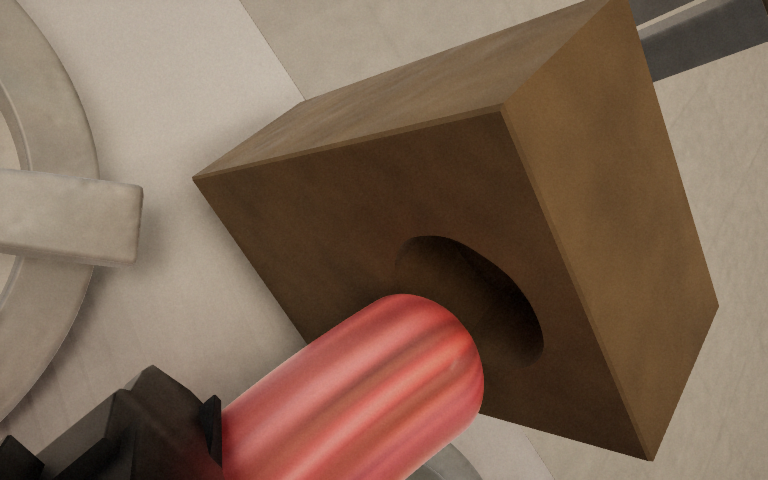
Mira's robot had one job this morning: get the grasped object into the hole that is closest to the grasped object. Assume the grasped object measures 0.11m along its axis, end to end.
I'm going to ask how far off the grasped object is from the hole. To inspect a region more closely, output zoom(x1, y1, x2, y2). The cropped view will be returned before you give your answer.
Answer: zoom(290, 150, 620, 480)
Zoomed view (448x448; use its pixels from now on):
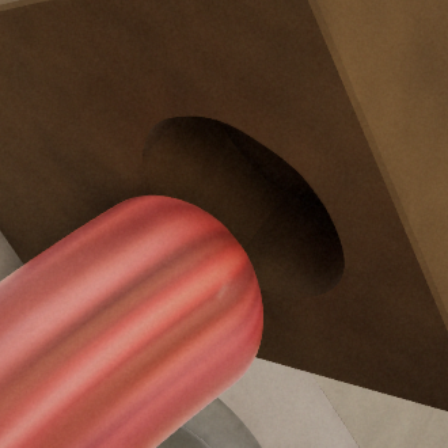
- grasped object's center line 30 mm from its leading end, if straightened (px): [73, 414]
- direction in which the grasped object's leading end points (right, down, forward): [0.69, -0.65, 0.33]
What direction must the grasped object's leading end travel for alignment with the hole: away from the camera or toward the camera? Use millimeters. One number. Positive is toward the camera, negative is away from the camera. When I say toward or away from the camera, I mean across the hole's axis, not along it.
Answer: 1.6
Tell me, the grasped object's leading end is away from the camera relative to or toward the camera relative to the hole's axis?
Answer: away
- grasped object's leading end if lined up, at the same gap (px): [224, 226]
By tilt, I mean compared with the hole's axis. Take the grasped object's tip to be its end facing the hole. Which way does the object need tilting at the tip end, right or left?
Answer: Left
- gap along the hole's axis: 3.0 mm
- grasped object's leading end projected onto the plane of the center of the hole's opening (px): [231, 214]
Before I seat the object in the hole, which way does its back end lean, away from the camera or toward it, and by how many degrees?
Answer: Away from the camera, by 12.1 degrees.
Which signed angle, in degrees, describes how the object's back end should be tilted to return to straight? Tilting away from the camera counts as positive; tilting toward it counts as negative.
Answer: -12.1°
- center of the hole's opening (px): [236, 210]
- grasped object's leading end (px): [219, 230]
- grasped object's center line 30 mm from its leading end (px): [54, 406]
